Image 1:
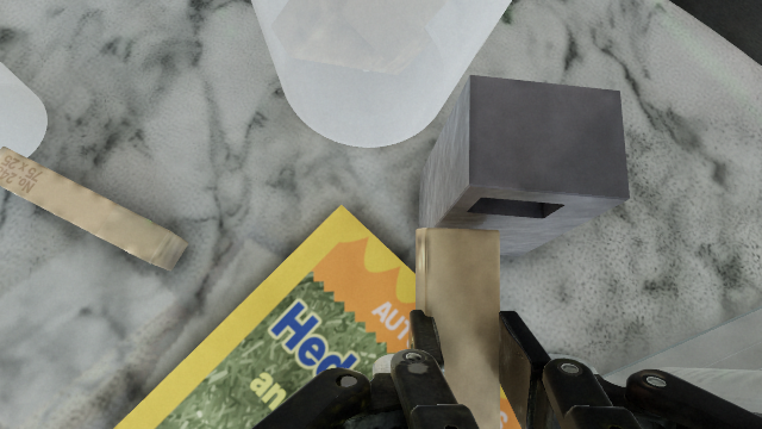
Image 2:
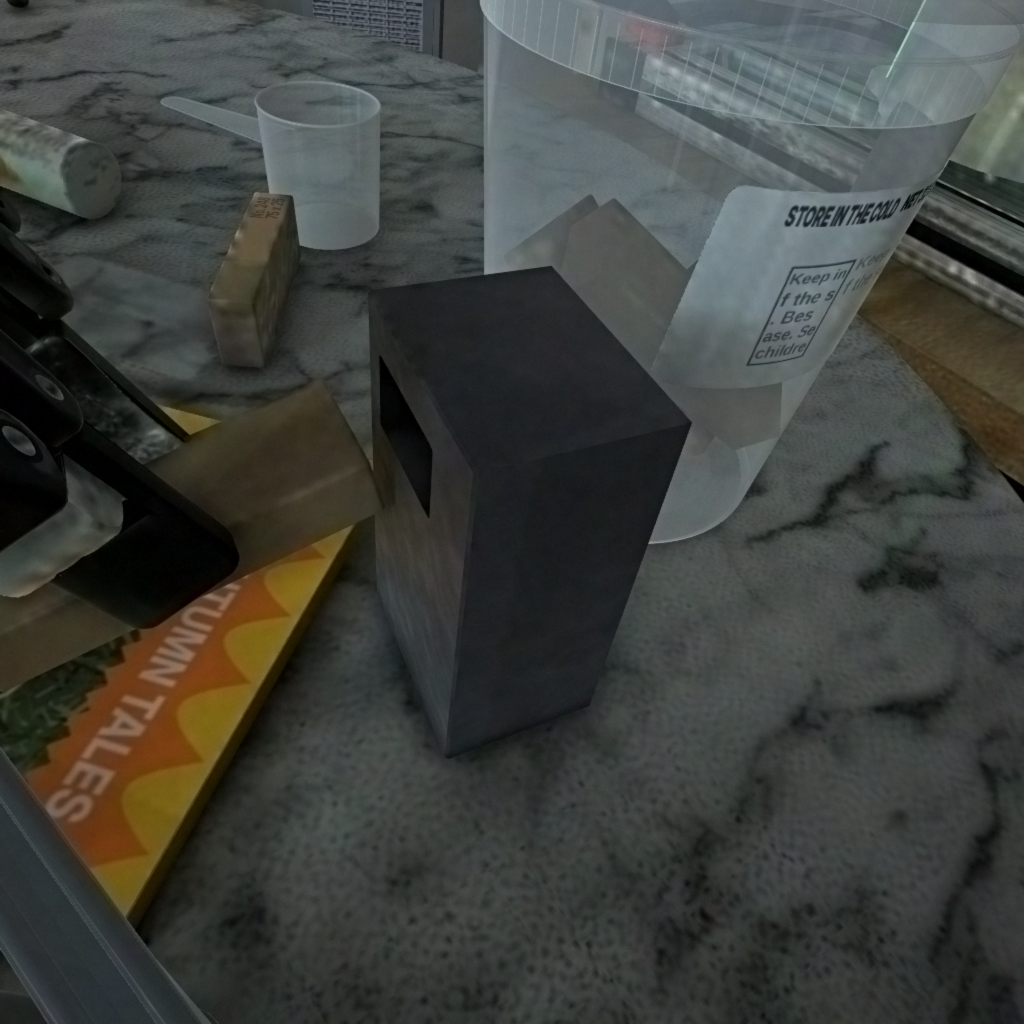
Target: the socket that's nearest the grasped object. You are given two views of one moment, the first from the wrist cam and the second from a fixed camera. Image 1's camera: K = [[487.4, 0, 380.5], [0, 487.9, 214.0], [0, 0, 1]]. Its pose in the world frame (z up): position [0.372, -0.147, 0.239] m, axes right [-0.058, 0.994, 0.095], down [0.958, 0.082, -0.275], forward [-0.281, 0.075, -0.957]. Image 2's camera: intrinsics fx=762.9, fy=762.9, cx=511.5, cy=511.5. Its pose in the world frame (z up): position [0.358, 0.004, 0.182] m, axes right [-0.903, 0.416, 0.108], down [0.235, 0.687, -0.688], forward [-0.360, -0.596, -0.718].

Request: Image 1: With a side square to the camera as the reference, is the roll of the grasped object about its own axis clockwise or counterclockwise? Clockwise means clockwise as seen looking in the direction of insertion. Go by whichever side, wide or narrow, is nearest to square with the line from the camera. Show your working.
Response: Across its leading end, its midline runs from (420, 228) to (491, 230)
Square to the camera, that would run from (419, 228) to (494, 229)
So it's rolled about 17° clockwise
=> clockwise

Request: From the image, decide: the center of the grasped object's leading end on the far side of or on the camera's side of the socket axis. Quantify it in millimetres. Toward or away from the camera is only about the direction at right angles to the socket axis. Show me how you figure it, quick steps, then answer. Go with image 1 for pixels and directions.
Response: Image 1: leading end at (456, 229), socket at (513, 208)
Image 2: leading end at (354, 443), socket at (403, 435)
Let g be the gap along the axis, d the offset away from image 1's camera, and s the offset to the right in image 1
s ≈ -18.8 mm
In image 1 it looks 6.6 mm out along the axis: 0.95 g + 0.3 d + 0.02 s = 6.6
In image 2 it looks -0.5 mm across the axis (down is positive): 0.9 d + 0.43 s = -0.5
Solving: g = 4.7 mm, d = 8.4 mm
=> far side, 8.4 mm

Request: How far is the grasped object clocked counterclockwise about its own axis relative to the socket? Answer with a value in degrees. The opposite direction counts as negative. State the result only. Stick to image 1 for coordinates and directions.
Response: -4

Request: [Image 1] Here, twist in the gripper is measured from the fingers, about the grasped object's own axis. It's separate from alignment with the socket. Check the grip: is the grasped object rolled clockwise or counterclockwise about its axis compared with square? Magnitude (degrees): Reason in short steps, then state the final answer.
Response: Across its leading end, its midline runs from (420, 228) to (491, 230)
Square in the fingers, that would run from (419, 228) to (493, 230)
So it's rolled about 8° clockwise
=> clockwise, 8 deg

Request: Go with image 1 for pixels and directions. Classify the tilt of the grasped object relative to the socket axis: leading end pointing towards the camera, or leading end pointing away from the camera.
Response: towards

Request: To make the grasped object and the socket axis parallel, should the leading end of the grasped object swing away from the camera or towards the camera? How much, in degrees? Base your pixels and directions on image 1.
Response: away, 14 deg

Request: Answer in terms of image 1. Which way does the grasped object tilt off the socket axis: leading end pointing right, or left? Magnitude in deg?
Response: right, 1 deg
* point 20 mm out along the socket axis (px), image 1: (515, 270)
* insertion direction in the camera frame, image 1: [0.06, -0.96, 0.28]
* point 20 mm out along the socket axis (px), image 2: (288, 459)
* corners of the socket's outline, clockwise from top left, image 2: (379, 352), (432, 449), (429, 521), (380, 424)
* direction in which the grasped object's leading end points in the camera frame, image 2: [0.88, -0.42, 0.22]
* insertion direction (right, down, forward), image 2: [0.90, -0.23, 0.36]
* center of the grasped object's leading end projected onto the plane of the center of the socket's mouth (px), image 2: (377, 438)
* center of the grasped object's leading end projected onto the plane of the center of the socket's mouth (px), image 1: (456, 216)

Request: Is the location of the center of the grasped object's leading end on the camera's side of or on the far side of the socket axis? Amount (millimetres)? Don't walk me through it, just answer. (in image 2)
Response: far side, 20.6 mm
